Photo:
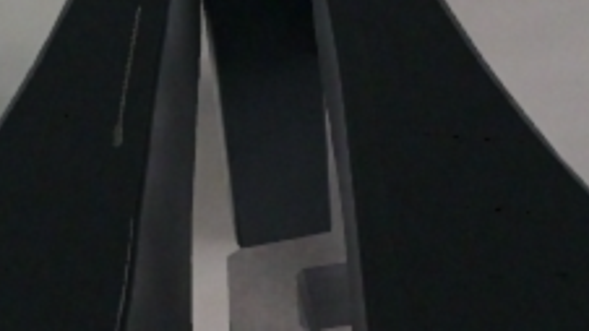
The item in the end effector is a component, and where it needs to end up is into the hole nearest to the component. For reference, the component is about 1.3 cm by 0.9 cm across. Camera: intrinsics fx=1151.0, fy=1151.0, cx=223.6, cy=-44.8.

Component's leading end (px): (280, 219)
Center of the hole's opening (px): (349, 292)
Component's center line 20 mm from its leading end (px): (270, 111)
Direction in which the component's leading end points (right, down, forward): [0.09, 0.81, 0.58]

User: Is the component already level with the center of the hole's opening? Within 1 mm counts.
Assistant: No
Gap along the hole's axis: 12.3 mm
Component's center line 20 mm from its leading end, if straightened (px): (252, 112)
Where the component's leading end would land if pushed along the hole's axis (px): (295, 278)

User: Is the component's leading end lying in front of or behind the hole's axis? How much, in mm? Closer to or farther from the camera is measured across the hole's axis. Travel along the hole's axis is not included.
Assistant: 4.6 mm behind

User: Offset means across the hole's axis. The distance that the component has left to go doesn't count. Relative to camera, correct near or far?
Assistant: Near

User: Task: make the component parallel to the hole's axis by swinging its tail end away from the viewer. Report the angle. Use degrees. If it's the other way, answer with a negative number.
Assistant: 1

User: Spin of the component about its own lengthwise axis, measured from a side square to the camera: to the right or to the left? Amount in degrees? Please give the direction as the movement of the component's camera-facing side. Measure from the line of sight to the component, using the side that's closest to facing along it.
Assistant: 8° right

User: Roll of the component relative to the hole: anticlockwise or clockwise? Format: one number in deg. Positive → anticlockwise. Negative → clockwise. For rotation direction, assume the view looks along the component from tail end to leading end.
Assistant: 8

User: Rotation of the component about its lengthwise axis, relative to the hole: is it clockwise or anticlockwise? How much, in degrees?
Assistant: 8° anticlockwise
